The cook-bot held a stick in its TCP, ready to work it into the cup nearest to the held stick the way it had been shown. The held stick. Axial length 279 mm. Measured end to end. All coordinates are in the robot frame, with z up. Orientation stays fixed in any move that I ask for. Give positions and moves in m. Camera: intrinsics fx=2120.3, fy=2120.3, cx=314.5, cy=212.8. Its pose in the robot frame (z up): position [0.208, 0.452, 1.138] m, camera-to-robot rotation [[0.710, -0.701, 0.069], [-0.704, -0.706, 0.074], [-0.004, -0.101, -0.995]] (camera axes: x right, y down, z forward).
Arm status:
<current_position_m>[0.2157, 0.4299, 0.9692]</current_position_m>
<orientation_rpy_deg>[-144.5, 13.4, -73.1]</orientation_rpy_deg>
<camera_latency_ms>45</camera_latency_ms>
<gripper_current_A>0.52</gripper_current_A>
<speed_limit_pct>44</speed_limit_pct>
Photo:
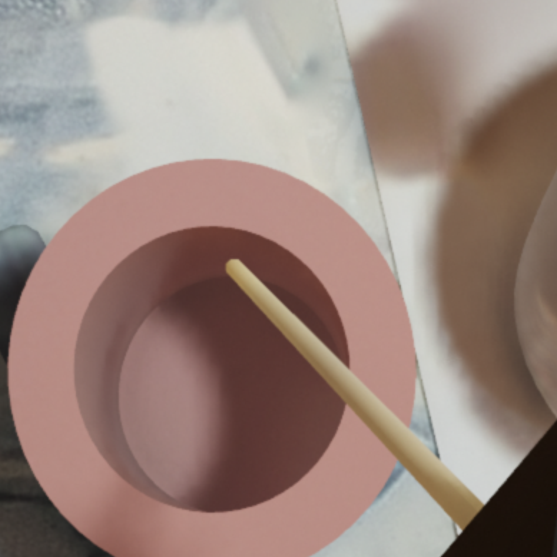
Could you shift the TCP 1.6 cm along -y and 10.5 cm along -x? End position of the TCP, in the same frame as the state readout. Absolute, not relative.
[0.1107, 0.4139, 0.9692]
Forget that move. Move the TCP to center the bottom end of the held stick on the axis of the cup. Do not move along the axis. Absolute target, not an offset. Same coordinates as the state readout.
[0.1998, 0.4209, 0.9692]
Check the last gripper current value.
0.52 A
